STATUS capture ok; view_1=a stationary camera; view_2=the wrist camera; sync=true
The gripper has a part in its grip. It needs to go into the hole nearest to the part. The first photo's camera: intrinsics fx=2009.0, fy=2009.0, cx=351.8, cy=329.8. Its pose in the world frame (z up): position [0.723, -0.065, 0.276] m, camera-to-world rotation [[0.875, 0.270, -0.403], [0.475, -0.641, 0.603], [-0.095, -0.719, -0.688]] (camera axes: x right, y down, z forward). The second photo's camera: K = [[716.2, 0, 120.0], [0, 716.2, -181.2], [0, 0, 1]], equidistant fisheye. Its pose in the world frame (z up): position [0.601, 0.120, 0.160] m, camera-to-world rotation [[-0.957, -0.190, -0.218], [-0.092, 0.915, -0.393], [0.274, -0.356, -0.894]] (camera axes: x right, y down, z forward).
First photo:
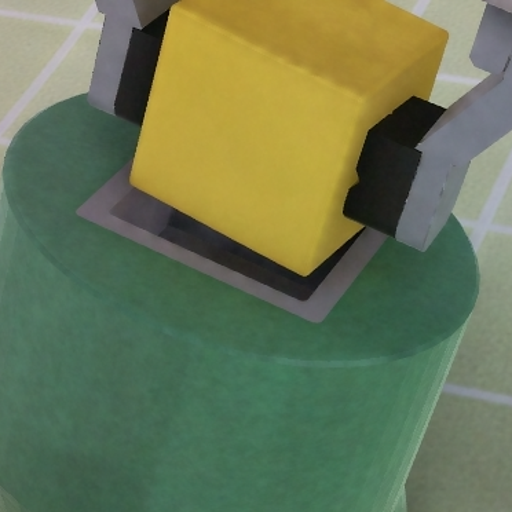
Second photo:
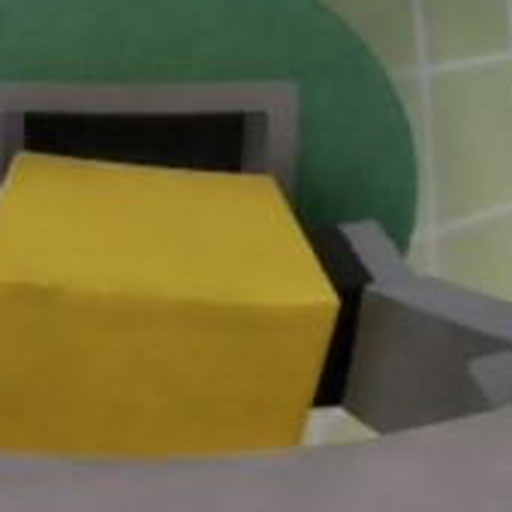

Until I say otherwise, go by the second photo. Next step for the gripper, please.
Turn the part 6° counterclockwise, as seen from its rear end. Move the part 6.4 mm towards the camera. Then guide it straight in.
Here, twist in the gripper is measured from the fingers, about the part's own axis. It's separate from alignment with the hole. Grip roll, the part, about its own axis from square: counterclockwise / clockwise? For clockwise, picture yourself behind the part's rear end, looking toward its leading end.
clockwise
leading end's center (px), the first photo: (265,193)
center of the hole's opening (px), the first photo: (247,211)
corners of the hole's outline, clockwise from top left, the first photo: (105,212), (195,128), (379,210), (305,303)
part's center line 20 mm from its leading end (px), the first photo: (297,91)
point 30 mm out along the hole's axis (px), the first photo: (296,52)
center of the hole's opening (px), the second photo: (133,233)
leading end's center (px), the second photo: (130,274)
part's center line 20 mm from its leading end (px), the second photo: (128,359)
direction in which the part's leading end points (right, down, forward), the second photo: [0.02, 0.10, 1.00]
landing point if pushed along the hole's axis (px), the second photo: (130,272)
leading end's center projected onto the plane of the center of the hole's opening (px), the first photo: (264,197)
